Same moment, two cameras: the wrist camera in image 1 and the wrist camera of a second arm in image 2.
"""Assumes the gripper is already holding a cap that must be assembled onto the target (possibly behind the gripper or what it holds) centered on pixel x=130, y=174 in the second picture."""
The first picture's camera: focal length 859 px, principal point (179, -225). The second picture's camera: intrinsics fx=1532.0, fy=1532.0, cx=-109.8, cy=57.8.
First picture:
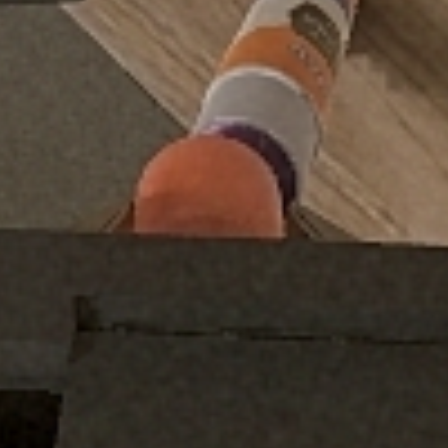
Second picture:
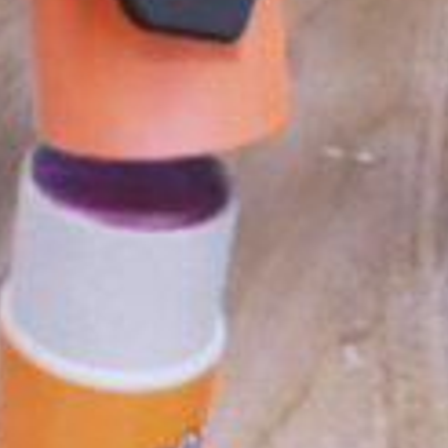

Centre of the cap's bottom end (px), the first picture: (208, 203)
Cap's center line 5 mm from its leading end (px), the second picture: (156, 76)
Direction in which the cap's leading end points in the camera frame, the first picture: [0.03, -0.09, 1.00]
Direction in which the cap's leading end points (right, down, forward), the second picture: [0.11, 0.97, 0.23]
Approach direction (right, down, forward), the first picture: [0.30, -0.16, 0.94]
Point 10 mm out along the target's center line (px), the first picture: (227, 209)
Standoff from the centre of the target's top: 9.0 mm
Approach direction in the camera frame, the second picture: [-0.05, 0.89, 0.44]
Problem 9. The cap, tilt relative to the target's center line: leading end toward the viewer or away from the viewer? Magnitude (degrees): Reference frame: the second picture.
Toward, 11°
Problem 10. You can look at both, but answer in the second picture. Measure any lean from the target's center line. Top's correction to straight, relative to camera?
11° toward the camera.
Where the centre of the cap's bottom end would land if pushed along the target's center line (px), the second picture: (150, 192)
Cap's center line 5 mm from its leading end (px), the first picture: (208, 219)
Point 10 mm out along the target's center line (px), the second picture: (140, 96)
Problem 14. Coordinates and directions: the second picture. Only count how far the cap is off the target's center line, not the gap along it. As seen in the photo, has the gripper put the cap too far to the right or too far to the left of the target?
It has put it too far to the right.
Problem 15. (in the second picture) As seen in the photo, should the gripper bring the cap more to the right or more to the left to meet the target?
It should bring it more to the left.
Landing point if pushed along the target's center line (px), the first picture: (220, 174)
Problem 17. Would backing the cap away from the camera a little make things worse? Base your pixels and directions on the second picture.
No
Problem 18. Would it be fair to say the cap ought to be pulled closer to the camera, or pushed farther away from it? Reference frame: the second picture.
pushed
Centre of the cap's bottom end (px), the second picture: (160, 121)
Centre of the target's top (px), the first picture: (239, 177)
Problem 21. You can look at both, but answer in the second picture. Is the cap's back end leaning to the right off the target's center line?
No
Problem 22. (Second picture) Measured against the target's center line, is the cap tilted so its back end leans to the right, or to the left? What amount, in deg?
Left, 12°
